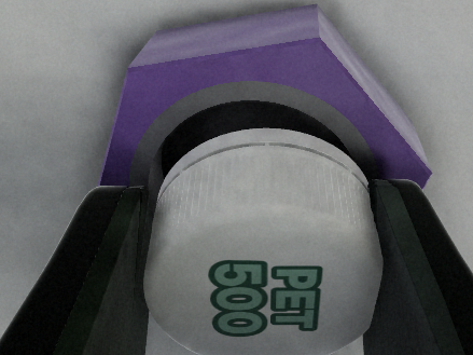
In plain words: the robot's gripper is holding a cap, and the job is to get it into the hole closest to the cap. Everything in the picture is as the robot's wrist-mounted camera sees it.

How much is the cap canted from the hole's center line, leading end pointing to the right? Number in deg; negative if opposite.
-5
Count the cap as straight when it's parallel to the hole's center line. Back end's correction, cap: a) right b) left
b
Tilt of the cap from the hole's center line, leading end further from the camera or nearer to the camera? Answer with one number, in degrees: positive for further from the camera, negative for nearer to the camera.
-9
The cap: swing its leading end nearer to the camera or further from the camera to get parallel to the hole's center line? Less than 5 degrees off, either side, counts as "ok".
Further
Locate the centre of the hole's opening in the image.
[254, 198]
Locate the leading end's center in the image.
[265, 215]
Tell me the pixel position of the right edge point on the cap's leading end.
[371, 221]
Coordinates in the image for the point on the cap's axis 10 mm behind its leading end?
[266, 270]
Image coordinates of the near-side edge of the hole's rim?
[265, 101]
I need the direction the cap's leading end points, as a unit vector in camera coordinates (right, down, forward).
[-0.02, -0.59, 0.81]
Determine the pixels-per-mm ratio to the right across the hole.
6.8
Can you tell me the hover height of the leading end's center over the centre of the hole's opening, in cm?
0.4
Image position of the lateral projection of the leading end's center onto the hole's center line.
[252, 213]
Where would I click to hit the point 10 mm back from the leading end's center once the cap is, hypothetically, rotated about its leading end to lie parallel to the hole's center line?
[260, 261]
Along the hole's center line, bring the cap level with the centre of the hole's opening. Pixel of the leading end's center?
[267, 200]
